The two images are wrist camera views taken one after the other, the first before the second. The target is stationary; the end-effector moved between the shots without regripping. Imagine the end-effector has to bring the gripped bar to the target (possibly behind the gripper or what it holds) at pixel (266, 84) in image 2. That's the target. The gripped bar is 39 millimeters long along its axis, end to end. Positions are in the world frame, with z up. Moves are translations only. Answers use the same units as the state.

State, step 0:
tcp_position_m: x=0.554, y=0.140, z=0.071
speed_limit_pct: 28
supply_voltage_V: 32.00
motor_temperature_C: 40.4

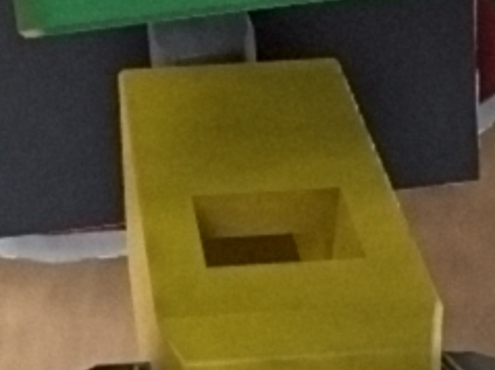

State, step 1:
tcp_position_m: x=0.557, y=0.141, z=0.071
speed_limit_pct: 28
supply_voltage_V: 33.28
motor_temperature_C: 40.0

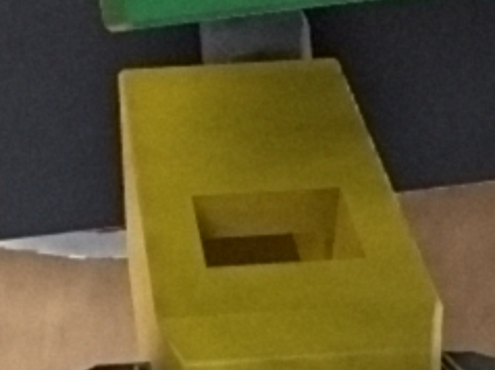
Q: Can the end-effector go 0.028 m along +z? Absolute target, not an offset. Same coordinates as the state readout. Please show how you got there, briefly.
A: Now at x=0.557, y=0.141, z=0.071
Move by x=0.000, y=0.000, z=0.028
x: 0.557 + 0.000 = 0.557
y: 0.141 + 0.000 = 0.141
z: 0.071 + 0.028 = 0.099
Final answer: x=0.557, y=0.141, z=0.099
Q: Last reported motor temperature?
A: 40.0 C
